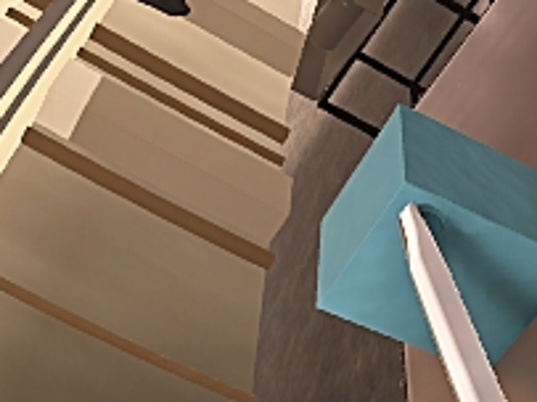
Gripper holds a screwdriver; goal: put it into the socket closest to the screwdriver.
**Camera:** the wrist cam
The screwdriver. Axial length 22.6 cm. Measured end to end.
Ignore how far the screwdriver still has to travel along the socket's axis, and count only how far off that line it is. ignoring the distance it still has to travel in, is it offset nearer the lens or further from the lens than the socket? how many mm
nearer the lens, 8.9 mm
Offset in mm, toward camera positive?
8.9 mm
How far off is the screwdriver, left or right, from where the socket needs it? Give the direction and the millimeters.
3.5 mm left
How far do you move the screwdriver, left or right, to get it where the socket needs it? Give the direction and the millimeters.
3.5 mm right
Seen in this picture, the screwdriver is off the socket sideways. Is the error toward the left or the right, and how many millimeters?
Toward the left, 3.5 mm
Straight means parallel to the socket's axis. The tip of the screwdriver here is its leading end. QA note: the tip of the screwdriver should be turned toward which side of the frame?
Right
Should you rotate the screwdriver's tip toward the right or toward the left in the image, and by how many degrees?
Toward the right, 9°
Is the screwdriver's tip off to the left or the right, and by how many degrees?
The left, 9°
